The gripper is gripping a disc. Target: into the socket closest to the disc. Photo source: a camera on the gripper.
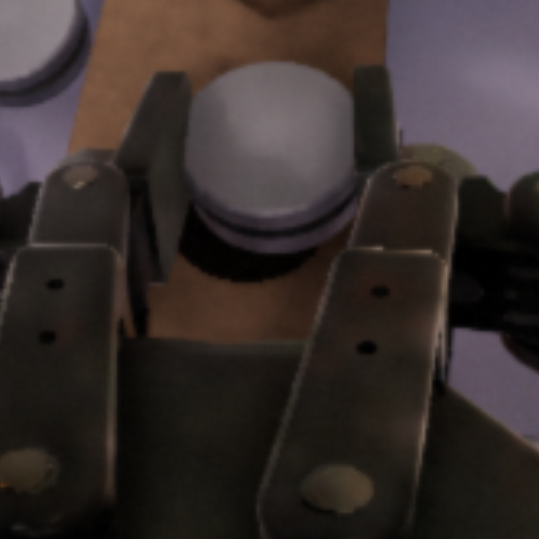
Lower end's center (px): [278, 179]
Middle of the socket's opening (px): [247, 196]
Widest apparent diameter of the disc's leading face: 176 px
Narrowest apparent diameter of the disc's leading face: 145 px
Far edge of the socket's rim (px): [227, 118]
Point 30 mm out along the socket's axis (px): [227, 135]
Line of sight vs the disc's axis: 32.8°
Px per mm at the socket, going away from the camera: 4.8
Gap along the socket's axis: 4 mm
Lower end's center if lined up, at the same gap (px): [245, 189]
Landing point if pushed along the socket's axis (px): [279, 186]
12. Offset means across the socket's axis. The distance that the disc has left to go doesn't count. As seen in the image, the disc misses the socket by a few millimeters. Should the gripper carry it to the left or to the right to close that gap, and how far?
To the left, 7 mm
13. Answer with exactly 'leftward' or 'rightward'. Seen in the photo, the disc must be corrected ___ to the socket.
leftward
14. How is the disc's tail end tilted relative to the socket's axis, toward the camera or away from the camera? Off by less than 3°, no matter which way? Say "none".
Away
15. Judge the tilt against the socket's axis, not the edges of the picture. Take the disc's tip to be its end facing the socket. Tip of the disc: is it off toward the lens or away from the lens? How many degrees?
Toward the lens, 11.3°
